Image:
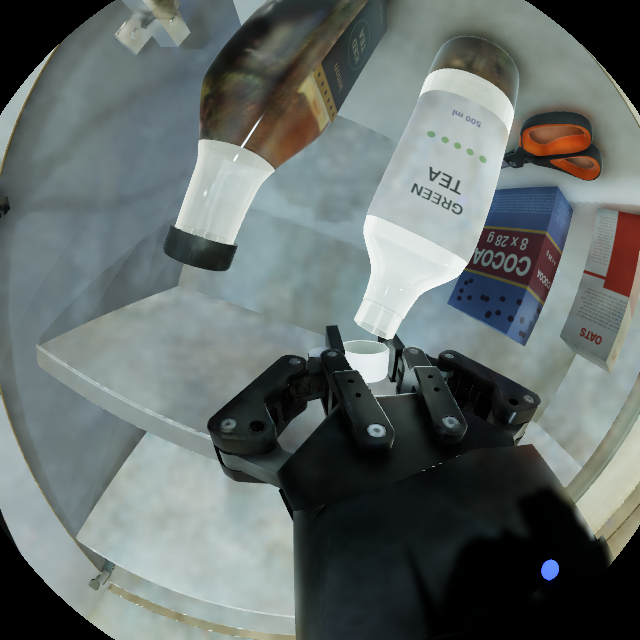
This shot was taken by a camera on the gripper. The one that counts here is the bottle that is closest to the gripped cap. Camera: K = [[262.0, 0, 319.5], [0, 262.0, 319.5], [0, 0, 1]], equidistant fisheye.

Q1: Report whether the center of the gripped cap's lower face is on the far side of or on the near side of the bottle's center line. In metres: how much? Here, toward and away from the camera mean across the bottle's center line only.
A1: Can't tell exactly from this view: somewhere between 0.012 m to the near side and 0.002 m to the far side. I'd look again from closer, or from another side.
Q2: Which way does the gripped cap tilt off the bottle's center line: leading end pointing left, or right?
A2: left
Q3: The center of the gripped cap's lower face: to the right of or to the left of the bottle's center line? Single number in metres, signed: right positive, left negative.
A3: 0.000
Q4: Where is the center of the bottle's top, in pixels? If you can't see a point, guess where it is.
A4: (373, 329)
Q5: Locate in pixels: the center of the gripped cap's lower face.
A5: (364, 347)
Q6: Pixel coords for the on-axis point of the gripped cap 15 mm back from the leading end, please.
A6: (362, 370)
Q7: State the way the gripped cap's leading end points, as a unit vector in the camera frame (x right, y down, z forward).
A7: [0.00, -0.98, -0.19]
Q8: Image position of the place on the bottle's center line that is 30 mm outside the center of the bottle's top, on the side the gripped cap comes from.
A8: (350, 372)
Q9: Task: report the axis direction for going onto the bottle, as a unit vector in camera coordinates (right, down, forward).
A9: [0.40, -0.88, -0.24]
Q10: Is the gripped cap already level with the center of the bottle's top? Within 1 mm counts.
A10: no
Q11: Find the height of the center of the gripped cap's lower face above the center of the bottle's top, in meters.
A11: 0.012 m
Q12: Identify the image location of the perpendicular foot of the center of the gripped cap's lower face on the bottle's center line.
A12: (364, 347)
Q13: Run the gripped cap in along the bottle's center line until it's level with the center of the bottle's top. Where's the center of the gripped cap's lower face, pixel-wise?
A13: (373, 329)
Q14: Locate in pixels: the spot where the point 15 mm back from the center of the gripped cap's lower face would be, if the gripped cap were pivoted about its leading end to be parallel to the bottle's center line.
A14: (352, 368)
